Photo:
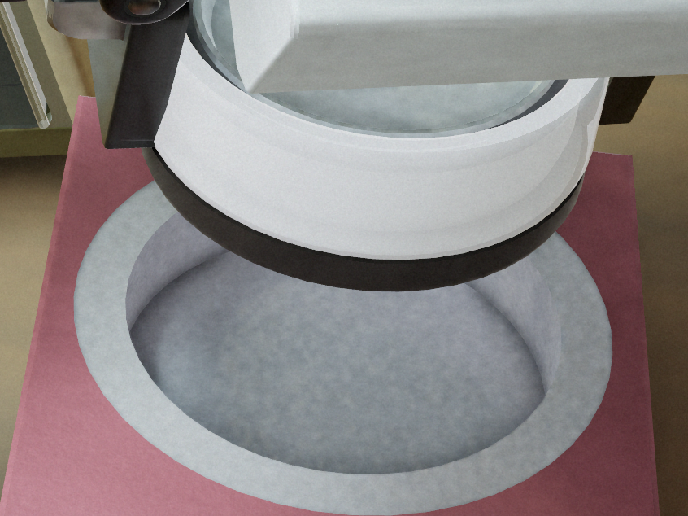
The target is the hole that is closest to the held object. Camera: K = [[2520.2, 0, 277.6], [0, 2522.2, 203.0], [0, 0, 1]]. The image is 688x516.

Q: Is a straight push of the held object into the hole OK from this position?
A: Not yet. Move the held object 1 mm right and 4 mm to the near side. Then guide it straight in.
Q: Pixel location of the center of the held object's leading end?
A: [360, 143]
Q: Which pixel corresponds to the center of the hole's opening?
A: [344, 313]
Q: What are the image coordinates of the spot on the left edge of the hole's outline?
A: [128, 280]
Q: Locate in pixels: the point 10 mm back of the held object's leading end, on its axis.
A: [367, 94]
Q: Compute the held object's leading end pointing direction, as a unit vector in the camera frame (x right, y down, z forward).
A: [-0.10, 0.76, 0.65]
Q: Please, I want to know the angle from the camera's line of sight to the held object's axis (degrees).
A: 51
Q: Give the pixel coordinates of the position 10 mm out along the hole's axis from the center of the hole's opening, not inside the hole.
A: [350, 268]
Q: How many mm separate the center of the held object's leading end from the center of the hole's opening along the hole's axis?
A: 33 mm
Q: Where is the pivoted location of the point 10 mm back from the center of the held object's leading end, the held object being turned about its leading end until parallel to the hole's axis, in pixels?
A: [367, 94]
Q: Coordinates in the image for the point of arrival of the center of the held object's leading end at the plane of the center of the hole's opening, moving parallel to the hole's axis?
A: [337, 297]
